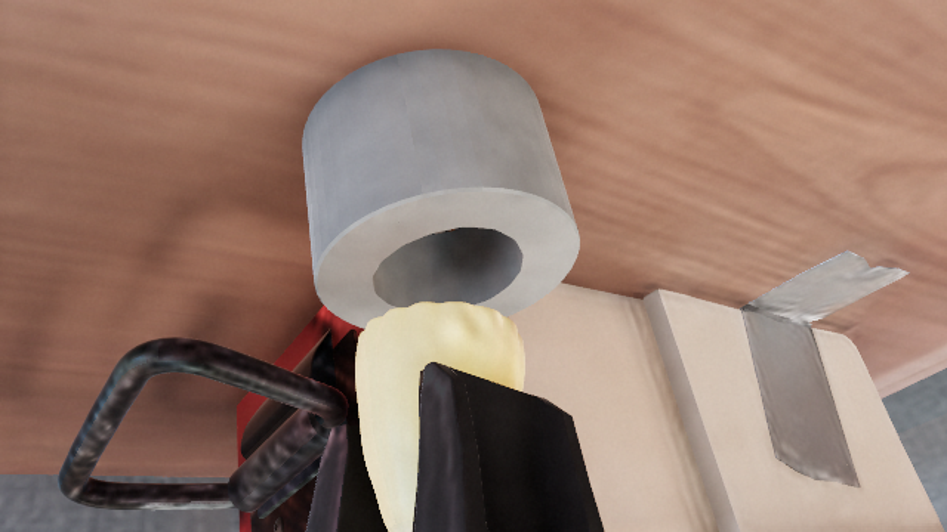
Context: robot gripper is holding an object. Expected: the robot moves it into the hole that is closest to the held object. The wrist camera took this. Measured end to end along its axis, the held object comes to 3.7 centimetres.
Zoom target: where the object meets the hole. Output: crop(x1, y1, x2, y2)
crop(240, 80, 620, 460)
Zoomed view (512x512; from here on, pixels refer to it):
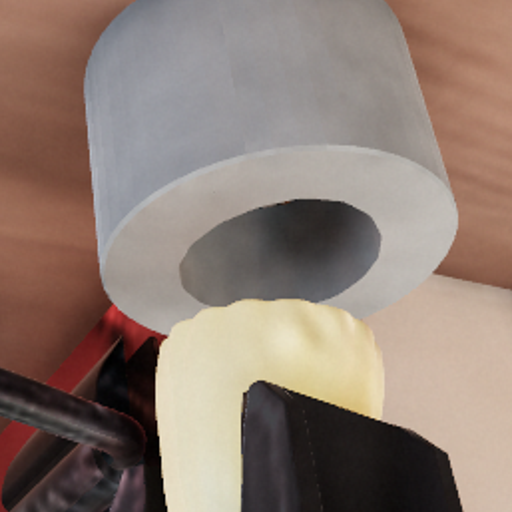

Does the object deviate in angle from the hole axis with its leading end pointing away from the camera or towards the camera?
Away

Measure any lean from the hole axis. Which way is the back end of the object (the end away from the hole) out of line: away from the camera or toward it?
Toward it

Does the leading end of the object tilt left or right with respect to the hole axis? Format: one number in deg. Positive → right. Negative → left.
11

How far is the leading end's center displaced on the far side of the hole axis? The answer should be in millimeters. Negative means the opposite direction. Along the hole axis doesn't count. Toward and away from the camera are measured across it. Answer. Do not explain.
-9.7

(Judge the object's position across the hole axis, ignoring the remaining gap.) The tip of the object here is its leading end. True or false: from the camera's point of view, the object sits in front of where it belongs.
True

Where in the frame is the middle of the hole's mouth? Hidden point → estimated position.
(283, 260)

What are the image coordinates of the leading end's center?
(273, 350)

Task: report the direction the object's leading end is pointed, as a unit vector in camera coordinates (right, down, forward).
[0.01, -0.84, 0.54]

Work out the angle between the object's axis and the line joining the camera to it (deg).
63°

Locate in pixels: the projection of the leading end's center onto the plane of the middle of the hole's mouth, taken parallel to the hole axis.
(252, 232)
